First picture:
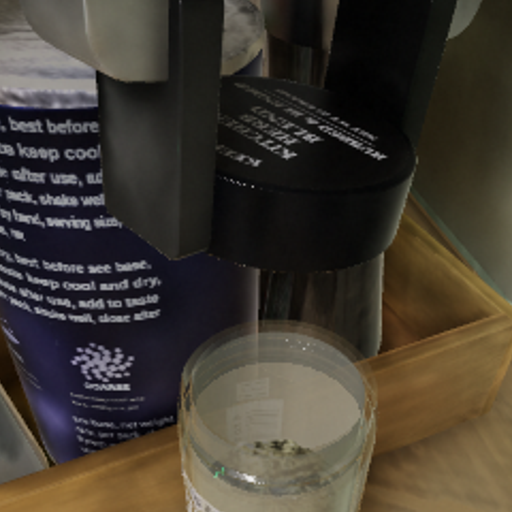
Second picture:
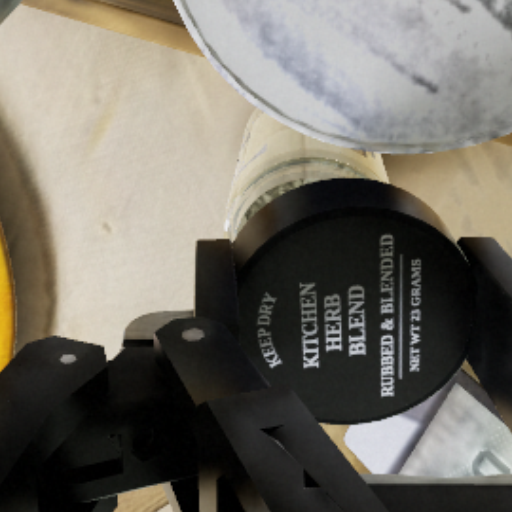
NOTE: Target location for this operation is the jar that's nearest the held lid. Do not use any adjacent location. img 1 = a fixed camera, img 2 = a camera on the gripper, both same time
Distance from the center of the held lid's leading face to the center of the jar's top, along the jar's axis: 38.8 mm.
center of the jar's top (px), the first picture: (279, 382)
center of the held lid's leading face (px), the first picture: (271, 200)
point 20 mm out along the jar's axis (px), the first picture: (282, 312)
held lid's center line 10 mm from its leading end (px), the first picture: (279, 149)
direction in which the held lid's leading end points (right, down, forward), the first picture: [-0.15, 0.70, 0.70]
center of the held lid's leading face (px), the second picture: (339, 287)
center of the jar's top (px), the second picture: (311, 252)
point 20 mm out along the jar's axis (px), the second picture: (312, 287)
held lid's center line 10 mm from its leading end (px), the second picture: (348, 312)
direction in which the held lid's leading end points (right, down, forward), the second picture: [0.02, -0.39, 0.92]
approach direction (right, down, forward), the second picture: [0.15, -0.33, 0.93]
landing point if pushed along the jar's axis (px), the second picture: (332, 218)
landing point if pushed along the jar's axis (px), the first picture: (266, 350)
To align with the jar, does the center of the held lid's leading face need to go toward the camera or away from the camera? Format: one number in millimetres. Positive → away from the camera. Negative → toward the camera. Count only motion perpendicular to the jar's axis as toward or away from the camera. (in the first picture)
-10.3
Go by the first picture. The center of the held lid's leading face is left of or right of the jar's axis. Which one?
left
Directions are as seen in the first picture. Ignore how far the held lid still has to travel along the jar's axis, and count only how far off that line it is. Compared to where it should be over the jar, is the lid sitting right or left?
left
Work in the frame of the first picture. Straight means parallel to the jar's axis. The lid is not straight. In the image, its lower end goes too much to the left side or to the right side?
left
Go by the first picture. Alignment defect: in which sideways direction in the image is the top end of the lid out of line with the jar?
Right
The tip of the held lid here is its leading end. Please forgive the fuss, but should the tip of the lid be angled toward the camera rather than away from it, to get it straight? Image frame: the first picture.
No
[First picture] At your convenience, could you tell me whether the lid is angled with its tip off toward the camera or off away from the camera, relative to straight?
Toward
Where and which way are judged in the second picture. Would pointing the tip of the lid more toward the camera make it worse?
Yes
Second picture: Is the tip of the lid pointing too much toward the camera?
Yes
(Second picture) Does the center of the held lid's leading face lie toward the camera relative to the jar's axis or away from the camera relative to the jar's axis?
toward
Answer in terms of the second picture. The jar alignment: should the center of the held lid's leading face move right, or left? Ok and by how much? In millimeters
5.8 mm left
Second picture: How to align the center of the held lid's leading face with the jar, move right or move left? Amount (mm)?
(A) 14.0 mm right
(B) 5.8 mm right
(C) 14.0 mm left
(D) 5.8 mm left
D
